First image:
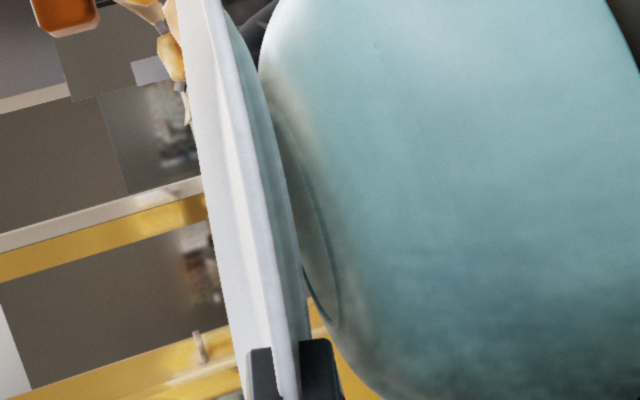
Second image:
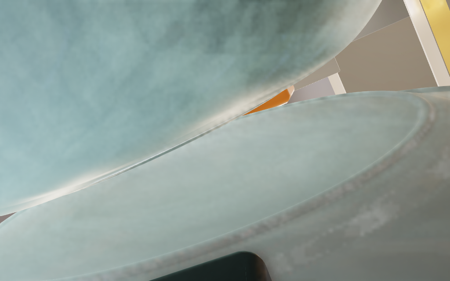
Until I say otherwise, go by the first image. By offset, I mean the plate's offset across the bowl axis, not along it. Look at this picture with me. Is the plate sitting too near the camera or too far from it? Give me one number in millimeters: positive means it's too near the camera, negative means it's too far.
-4.1 mm
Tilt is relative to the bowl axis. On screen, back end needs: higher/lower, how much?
Lower, 6.7°
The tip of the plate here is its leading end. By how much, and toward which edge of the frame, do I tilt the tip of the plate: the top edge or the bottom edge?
6.7° toward the top edge
